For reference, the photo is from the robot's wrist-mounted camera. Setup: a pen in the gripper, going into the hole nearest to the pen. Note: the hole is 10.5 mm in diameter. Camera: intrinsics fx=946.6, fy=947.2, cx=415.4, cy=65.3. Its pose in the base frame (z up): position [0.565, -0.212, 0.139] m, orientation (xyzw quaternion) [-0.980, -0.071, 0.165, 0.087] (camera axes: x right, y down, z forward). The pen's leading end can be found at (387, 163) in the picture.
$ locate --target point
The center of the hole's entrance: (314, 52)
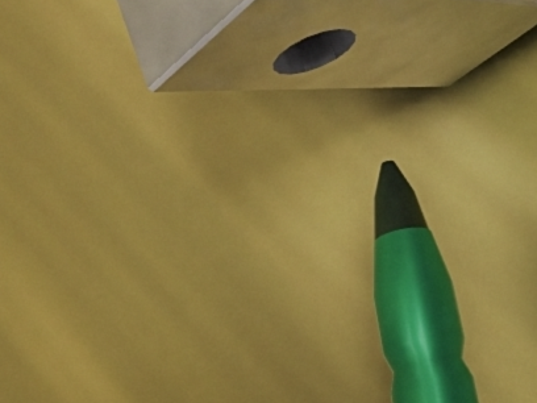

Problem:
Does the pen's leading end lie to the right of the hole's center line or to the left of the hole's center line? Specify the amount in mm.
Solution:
Right, 3 mm

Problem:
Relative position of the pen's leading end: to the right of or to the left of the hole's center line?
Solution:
Right

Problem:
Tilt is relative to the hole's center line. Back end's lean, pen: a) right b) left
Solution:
b

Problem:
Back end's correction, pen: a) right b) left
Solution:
a

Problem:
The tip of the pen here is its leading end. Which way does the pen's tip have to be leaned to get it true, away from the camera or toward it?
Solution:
Toward

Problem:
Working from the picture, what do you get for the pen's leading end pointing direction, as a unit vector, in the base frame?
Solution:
[-0.43, 0.88, -0.19]

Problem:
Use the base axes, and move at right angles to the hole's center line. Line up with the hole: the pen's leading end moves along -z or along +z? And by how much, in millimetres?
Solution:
+z, 3 mm

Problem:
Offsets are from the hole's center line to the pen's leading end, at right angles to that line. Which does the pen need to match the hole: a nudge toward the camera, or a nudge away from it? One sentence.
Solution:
It needs a nudge toward the camera.

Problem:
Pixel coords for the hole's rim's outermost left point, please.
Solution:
(273, 70)

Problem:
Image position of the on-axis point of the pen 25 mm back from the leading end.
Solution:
(432, 386)

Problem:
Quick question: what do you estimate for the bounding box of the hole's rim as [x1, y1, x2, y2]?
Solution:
[273, 28, 356, 74]

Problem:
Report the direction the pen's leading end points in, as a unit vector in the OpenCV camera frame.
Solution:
[-0.20, -0.87, 0.45]

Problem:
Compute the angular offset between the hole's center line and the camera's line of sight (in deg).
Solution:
69 degrees

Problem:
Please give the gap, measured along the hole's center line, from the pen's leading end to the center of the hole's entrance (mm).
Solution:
15 mm

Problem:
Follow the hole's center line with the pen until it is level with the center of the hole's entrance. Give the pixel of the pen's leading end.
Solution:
(338, 48)
